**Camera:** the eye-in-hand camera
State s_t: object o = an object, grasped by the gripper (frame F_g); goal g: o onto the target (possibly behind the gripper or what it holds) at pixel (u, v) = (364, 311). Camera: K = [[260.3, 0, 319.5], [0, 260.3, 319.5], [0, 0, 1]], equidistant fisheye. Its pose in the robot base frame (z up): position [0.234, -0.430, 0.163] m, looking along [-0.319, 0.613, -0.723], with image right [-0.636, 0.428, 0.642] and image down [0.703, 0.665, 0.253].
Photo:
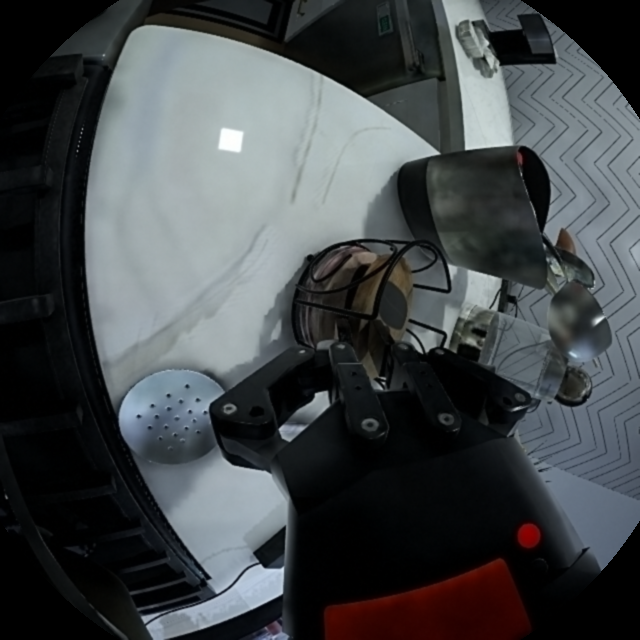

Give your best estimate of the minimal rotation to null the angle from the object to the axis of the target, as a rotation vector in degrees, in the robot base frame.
[9, 7, 0]
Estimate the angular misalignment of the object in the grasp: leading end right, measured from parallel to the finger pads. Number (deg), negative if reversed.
-49.2
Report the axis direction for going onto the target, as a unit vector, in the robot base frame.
[0.00, 0.00, -1.00]
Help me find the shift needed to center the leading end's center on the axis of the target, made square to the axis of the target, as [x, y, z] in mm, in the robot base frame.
[0.3, -0.6, 0.0]
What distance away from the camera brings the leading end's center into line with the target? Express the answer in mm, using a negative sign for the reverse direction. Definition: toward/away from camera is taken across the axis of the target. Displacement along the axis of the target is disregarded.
-1
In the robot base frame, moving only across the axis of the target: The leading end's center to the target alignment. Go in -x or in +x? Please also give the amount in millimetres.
0 mm
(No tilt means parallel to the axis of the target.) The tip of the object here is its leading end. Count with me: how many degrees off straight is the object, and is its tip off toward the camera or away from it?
11.4 degrees, toward the camera.
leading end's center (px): (379, 316)
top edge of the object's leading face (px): (395, 256)
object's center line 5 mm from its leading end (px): (385, 318)
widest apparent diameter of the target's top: 118 px
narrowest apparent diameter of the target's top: 74 px
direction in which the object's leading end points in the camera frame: [-0.78, -0.26, 0.58]
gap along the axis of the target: 16 mm
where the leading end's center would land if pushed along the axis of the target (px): (364, 311)
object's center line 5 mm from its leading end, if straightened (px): (384, 318)
